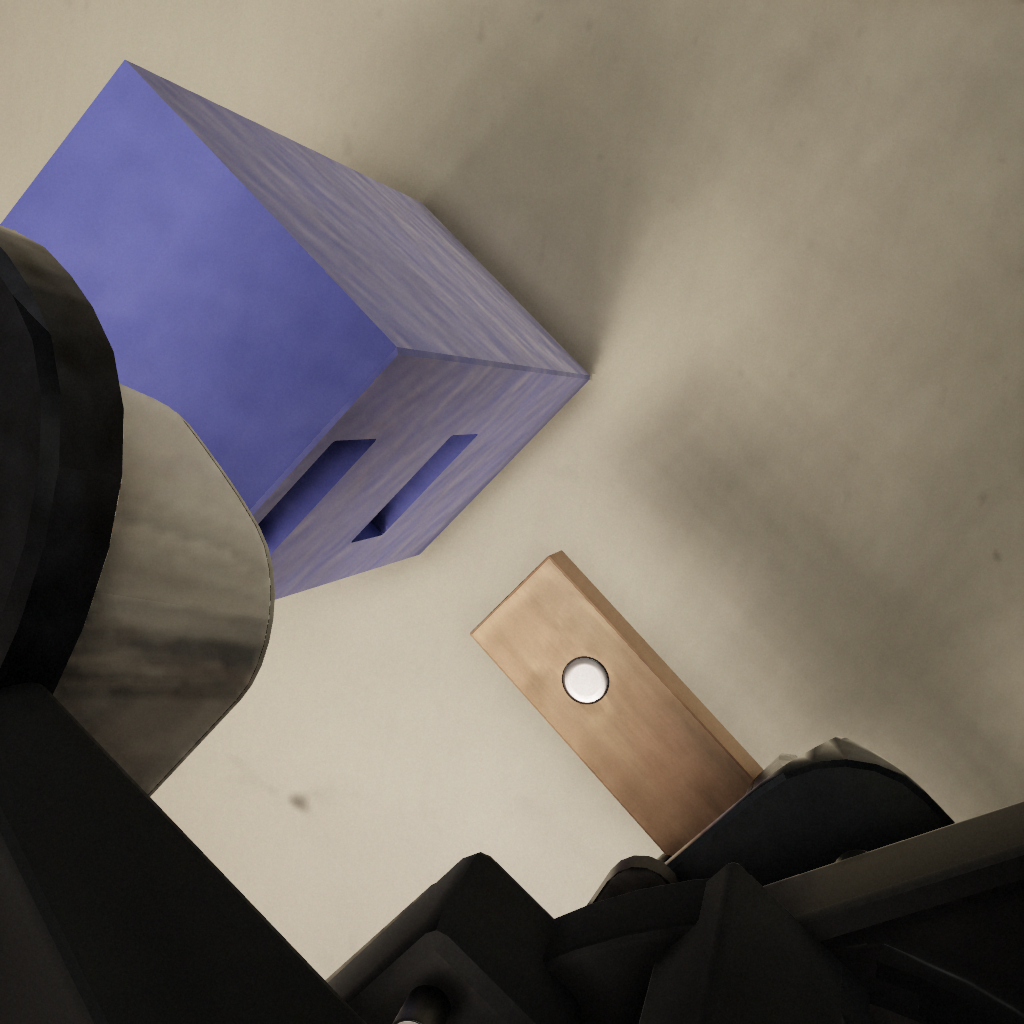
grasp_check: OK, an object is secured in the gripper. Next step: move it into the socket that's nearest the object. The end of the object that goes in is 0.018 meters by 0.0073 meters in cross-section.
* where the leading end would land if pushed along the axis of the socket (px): [415, 483]
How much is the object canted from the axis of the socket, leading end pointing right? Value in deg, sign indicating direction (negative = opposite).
0
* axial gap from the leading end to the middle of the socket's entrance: 22.7 mm
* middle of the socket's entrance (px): [415, 487]
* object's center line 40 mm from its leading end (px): [698, 792]
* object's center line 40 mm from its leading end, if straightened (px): [700, 790]
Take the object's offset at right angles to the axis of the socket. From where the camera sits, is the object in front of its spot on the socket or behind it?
in front
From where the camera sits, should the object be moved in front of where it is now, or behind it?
behind
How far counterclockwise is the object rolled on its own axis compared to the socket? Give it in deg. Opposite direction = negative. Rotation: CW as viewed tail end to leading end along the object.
+1
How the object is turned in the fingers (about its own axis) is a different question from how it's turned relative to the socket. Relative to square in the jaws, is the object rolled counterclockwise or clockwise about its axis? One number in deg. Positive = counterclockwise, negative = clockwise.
+1
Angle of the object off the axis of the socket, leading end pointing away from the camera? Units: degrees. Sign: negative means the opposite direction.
0
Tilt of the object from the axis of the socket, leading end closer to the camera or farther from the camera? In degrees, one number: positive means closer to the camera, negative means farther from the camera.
0
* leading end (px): [515, 591]
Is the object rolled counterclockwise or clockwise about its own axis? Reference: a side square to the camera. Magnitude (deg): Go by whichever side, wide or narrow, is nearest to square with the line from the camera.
counterclockwise, 19°
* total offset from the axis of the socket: 2.0 mm
